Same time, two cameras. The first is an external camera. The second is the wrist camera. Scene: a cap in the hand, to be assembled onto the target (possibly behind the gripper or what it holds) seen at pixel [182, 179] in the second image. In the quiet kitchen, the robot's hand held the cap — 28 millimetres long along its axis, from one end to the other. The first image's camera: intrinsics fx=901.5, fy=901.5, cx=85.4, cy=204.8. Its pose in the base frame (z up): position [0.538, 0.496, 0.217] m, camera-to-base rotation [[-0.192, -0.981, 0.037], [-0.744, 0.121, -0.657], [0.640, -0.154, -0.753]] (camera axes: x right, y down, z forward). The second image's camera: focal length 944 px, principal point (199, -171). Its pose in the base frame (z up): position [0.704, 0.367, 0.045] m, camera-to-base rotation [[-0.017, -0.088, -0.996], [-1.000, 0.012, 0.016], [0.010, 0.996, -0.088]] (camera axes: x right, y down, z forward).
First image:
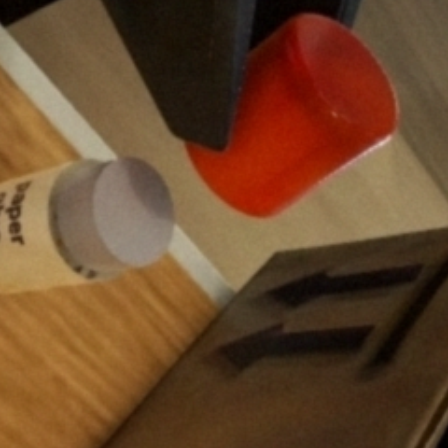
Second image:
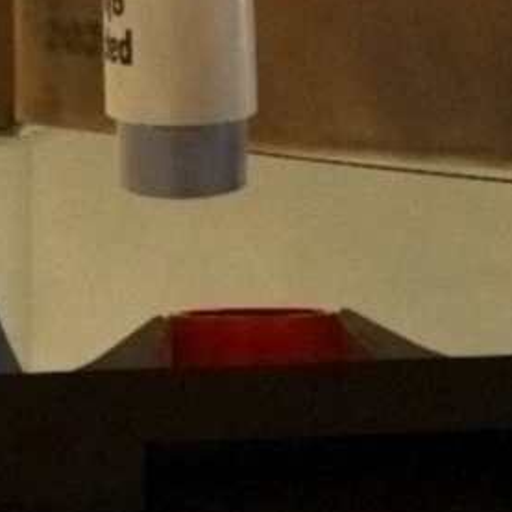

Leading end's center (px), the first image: (237, 155)
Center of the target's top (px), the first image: (135, 211)
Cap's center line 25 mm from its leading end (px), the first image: (335, 80)
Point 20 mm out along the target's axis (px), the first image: (211, 194)
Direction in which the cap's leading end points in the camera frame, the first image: [-0.55, 0.47, 0.69]
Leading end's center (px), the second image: (251, 312)
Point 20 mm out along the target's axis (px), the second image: (184, 304)
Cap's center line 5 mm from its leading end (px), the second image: (252, 348)
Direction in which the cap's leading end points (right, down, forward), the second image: [-0.01, -0.91, 0.41]
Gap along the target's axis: 18.7 mm
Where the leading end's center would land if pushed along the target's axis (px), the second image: (249, 190)
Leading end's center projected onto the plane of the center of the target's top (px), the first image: (167, 173)
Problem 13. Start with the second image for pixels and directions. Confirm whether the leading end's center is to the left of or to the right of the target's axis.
Right
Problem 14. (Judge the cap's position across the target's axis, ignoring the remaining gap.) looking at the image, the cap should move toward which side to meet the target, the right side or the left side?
the left side
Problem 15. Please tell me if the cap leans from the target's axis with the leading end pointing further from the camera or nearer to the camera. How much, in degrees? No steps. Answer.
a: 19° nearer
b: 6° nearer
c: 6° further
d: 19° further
d
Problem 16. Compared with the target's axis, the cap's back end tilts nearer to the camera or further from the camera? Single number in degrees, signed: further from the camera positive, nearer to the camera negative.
-19
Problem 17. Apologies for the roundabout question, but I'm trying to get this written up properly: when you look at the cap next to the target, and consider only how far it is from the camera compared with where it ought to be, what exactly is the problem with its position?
It's too close to the camera
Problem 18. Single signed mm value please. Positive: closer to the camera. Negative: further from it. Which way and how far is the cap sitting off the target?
6.5
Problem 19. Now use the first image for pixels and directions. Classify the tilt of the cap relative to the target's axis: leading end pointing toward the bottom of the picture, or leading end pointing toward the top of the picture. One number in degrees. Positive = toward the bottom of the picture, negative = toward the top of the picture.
+19
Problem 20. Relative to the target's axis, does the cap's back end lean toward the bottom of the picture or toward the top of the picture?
Up
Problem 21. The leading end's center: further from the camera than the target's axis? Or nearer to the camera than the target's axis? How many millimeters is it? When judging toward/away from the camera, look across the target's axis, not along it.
Further, 11.3 mm
